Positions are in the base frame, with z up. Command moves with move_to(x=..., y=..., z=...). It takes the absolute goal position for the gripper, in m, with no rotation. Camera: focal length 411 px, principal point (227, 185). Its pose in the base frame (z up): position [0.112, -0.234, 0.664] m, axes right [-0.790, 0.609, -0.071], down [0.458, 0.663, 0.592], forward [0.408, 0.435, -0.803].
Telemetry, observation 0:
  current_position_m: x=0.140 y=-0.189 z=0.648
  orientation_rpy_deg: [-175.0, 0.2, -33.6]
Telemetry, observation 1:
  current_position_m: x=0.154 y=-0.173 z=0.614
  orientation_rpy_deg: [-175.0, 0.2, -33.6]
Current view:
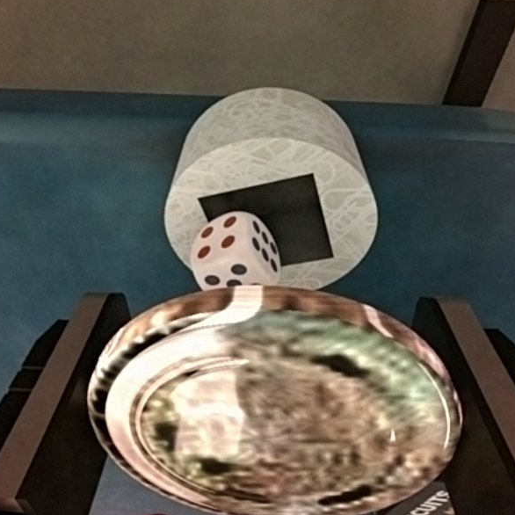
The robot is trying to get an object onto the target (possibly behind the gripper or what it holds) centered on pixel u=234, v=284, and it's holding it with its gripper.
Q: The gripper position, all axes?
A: x=0.154 y=-0.173 z=0.614

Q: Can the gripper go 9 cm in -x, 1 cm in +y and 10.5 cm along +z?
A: move_to(x=0.064, y=-0.163, z=0.719)

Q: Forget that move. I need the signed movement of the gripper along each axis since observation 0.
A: x=0.014 y=0.016 z=-0.034
